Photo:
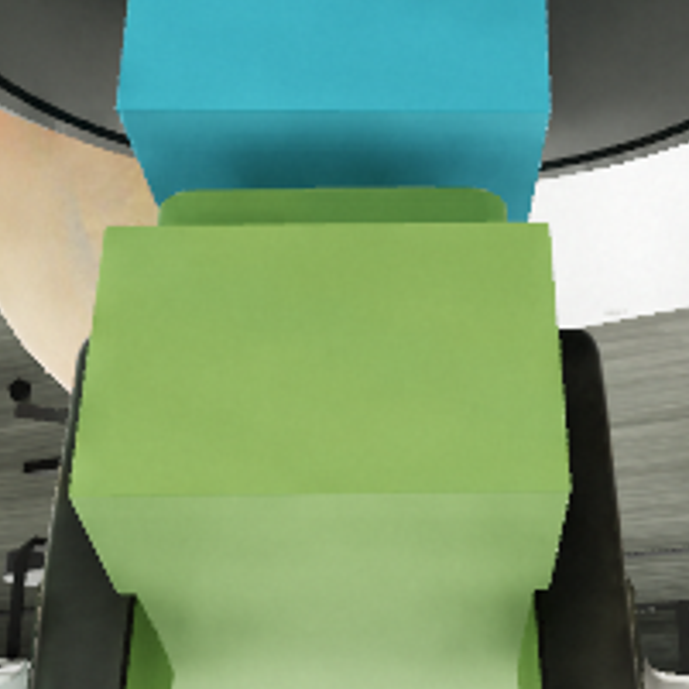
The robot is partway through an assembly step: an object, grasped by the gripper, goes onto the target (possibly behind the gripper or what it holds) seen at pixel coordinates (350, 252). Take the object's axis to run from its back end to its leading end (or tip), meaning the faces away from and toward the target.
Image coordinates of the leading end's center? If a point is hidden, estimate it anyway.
(345, 351)
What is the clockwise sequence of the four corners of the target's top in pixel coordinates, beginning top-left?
(110, 109), (553, 110), (509, 348), (214, 347)
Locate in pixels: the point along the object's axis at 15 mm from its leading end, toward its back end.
(341, 522)
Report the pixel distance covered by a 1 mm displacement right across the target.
10.9
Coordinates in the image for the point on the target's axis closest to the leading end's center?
(347, 346)
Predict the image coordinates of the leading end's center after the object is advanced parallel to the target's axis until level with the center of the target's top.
(347, 259)
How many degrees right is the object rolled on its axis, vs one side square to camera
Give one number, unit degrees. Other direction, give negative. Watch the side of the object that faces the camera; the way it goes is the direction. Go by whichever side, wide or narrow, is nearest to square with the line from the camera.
-3
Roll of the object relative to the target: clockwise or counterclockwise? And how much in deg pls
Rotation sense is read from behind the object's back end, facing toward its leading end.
0°
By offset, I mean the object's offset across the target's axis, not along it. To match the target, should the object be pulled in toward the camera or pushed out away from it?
Pulled in
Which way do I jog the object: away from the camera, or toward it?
toward
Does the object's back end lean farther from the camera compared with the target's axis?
No
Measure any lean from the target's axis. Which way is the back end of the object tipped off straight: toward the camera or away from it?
The back end is tipped toward the camera.
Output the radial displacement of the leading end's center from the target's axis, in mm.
2
